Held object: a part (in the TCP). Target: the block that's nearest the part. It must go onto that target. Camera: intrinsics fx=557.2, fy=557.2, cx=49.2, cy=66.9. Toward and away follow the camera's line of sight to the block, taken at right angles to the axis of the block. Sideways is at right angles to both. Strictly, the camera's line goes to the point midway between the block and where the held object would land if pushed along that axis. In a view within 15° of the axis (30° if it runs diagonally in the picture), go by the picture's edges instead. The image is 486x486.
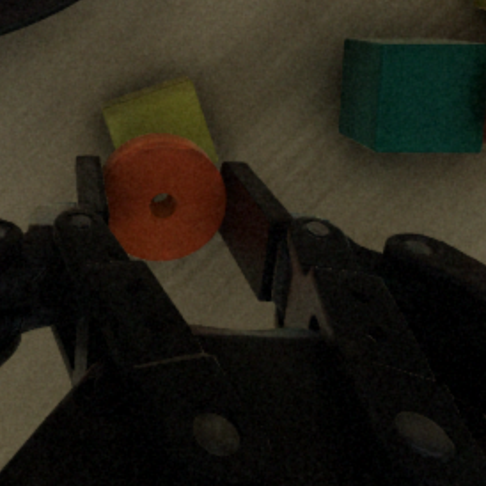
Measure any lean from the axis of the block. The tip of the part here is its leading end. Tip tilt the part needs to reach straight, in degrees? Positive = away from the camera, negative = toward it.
+7°

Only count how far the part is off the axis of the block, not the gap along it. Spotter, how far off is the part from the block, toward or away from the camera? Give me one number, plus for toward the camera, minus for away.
-8.6 mm

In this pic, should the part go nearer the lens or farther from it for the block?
Nearer

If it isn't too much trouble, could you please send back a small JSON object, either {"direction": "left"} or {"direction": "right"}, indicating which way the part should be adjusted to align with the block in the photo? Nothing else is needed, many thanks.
{"direction": "right"}
